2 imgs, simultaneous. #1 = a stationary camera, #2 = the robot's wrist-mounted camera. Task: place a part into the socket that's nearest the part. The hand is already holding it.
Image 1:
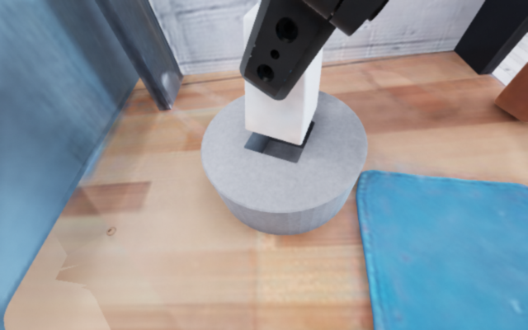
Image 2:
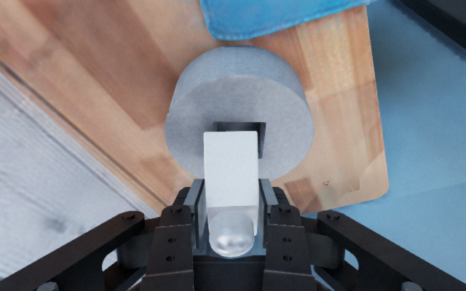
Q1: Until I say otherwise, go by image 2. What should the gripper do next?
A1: Swing the part's back end 5.2° away from the camera, pivoting on its leading end. Move the part 5 mm right. Then slide it straight in.

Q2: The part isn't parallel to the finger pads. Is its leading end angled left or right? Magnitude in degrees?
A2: Left, 0.1°
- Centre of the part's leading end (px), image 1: (282, 117)
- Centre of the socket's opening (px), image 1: (280, 134)
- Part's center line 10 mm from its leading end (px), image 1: (282, 104)
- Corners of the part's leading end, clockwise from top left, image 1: (266, 93), (317, 106), (301, 146), (244, 129)
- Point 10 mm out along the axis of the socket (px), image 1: (279, 123)
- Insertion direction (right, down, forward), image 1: [0.11, 0.56, 0.82]
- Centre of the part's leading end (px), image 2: (231, 151)
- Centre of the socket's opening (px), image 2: (239, 141)
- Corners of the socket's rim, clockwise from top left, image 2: (212, 121), (266, 122), (262, 159), (215, 158)
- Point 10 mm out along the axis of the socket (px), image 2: (239, 151)
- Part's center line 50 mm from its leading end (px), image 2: (230, 211)
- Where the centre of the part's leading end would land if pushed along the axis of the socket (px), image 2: (231, 141)
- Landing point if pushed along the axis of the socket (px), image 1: (282, 128)
